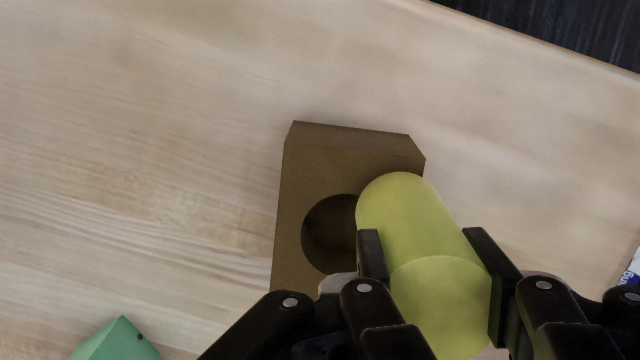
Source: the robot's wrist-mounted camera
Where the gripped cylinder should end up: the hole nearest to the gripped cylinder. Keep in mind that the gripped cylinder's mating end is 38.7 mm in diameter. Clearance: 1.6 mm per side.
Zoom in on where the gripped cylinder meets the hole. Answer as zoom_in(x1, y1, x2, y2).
zoom_in(230, 50, 540, 360)
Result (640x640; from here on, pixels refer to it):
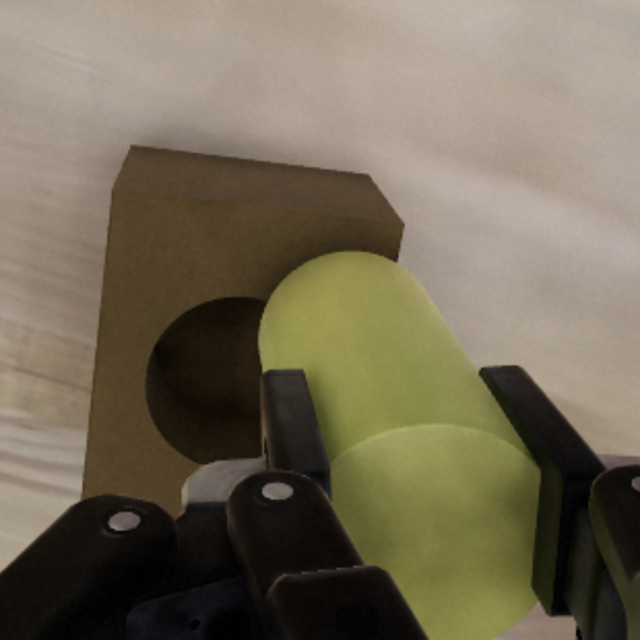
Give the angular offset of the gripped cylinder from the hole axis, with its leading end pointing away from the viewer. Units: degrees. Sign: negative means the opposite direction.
-1.0
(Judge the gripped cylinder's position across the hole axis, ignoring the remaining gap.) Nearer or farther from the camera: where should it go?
farther
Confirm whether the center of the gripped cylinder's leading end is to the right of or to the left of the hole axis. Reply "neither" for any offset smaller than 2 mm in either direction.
Right
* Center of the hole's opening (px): [238, 387]
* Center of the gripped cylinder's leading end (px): [346, 337]
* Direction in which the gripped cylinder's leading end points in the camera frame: [0.02, -0.31, 0.95]
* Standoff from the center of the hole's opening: 0.33 cm
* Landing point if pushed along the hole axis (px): [344, 332]
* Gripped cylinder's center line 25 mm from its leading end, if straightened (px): [364, 386]
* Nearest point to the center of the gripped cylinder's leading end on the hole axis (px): [239, 393]
